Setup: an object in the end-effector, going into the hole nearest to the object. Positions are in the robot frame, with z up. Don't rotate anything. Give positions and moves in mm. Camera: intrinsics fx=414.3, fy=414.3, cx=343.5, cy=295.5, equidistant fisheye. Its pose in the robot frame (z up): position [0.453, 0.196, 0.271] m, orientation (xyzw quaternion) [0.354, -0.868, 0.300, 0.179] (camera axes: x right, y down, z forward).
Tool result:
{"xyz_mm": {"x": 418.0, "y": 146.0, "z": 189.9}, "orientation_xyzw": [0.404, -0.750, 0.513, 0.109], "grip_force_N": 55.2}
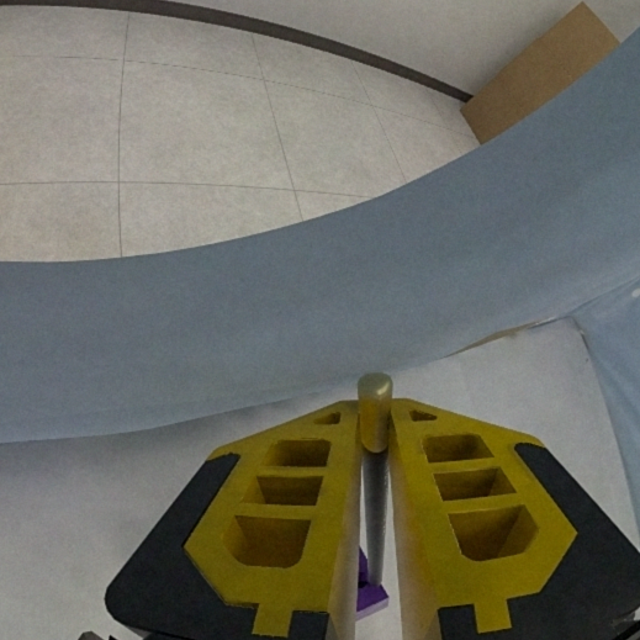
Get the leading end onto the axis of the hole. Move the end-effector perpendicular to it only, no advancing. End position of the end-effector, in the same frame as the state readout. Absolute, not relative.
{"x": 424.1, "y": 148.6, "z": 184.4}

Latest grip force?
55.2 N
